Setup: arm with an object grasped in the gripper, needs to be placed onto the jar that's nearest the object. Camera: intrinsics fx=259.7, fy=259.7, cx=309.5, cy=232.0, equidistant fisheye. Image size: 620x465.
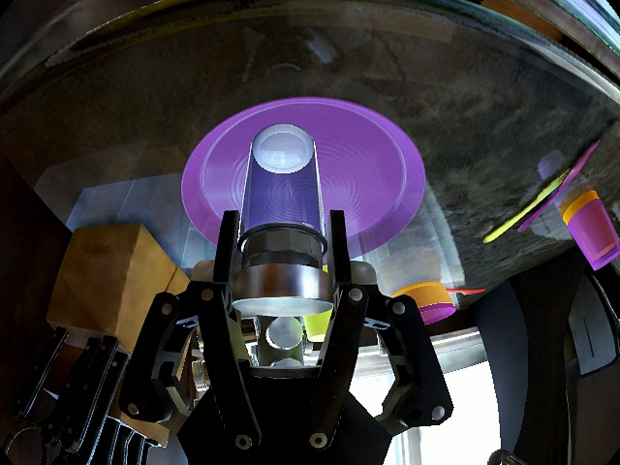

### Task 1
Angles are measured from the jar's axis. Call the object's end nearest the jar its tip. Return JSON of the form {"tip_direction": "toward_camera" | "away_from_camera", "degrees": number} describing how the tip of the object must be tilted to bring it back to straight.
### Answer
{"tip_direction": "away_from_camera", "degrees": 7}

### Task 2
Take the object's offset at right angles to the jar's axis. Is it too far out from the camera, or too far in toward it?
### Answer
Too far in toward the camera, 2 mm.

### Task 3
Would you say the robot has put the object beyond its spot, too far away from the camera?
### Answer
No

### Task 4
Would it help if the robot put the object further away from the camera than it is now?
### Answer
Yes
